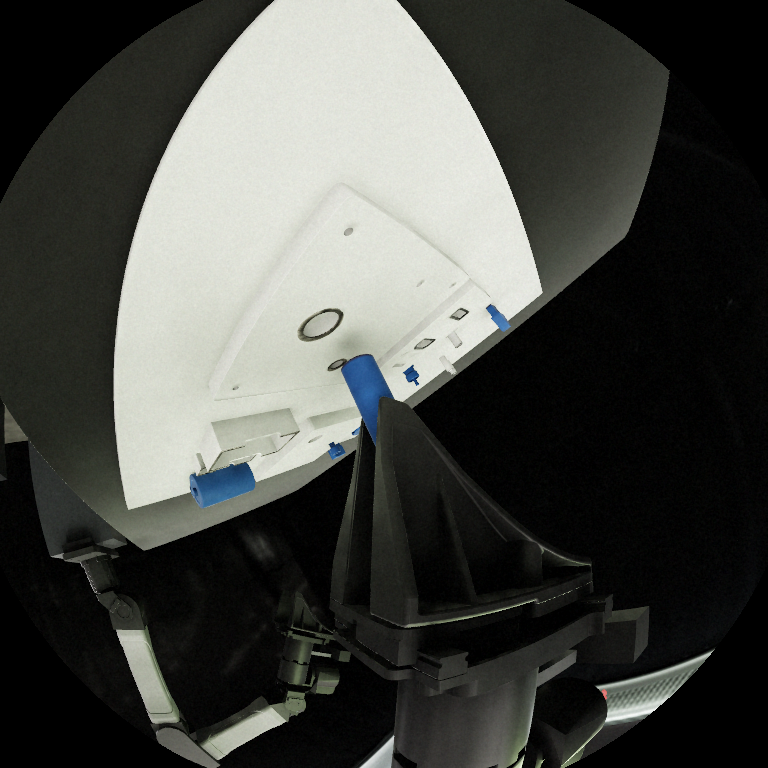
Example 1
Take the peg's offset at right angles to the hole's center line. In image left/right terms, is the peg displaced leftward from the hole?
No

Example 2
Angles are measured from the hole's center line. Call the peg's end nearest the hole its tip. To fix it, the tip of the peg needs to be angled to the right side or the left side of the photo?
It needs to be angled to the left side.

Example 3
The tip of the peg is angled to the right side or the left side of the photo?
It is angled to the right side.

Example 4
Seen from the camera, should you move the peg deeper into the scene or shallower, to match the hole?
Shallower

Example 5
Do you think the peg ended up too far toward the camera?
No

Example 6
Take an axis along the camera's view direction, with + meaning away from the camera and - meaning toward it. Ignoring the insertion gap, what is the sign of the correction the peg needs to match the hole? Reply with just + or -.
-
